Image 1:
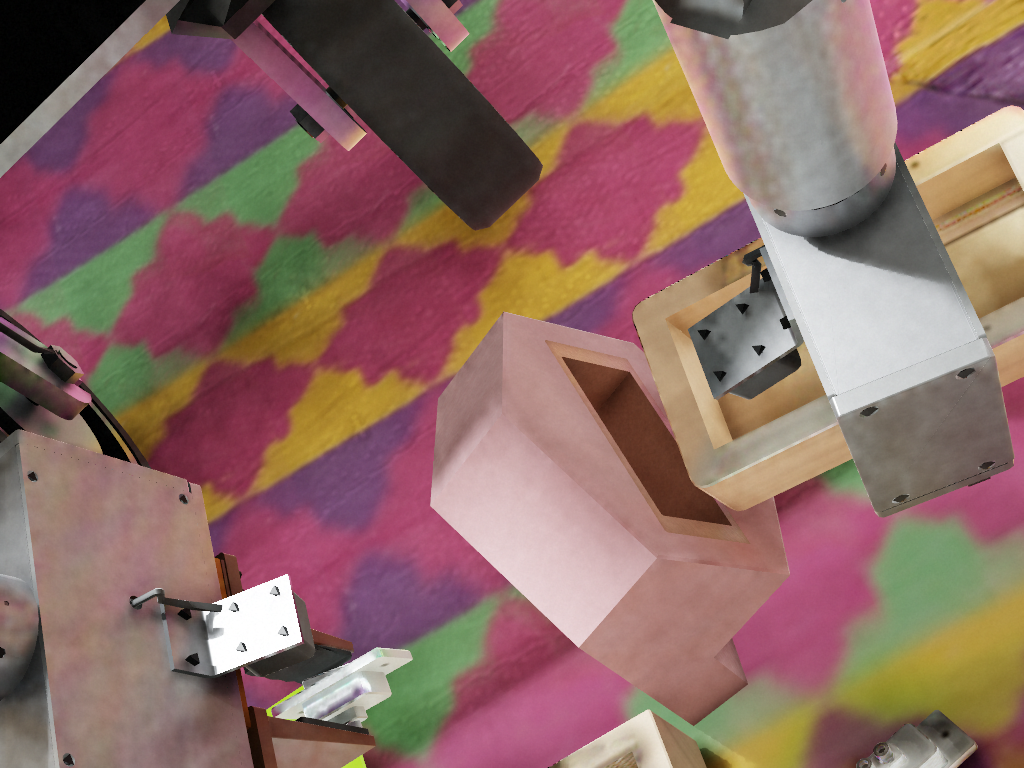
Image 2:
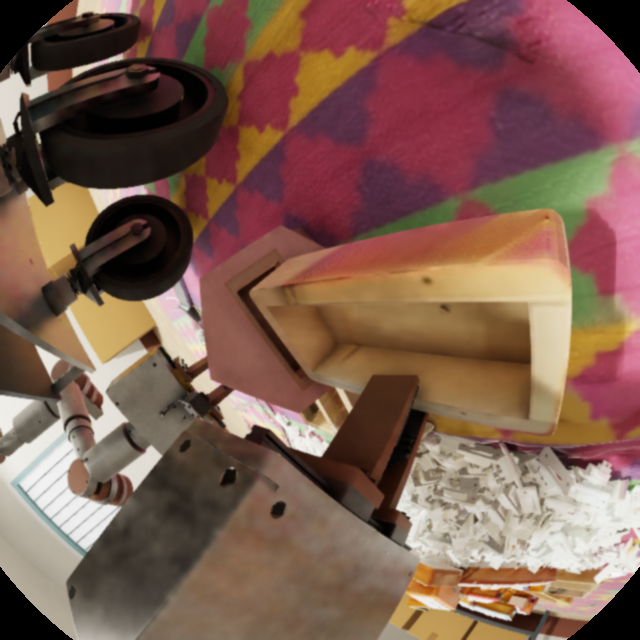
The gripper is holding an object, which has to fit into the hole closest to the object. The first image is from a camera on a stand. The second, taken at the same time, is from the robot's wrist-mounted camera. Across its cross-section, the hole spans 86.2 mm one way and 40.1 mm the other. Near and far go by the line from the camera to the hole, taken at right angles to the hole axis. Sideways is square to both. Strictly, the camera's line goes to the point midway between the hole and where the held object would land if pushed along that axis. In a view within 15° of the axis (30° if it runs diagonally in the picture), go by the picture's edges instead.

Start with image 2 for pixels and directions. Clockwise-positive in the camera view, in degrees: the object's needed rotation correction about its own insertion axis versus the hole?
3°
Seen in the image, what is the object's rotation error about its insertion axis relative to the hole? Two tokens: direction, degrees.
anticlockwise 3
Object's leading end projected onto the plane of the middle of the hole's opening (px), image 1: (651, 444)
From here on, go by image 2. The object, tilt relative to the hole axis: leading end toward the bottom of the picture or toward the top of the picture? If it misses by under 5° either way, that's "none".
none
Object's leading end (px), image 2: (297, 322)
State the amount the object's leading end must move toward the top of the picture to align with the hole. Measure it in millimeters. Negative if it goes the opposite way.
0.9
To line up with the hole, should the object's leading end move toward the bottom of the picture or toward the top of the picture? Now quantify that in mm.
Up, 0.9 mm
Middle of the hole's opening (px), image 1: (645, 439)
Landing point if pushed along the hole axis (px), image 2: (292, 322)
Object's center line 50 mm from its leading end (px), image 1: (794, 352)
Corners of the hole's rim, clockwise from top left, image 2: (234, 290), (278, 260), (339, 349), (300, 379)
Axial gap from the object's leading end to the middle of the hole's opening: 18.3 mm
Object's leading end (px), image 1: (679, 411)
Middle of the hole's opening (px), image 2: (289, 320)
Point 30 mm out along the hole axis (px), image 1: (690, 384)
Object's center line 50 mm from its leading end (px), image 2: (348, 325)
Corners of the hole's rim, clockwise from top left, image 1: (560, 356), (629, 371), (732, 525), (662, 515)
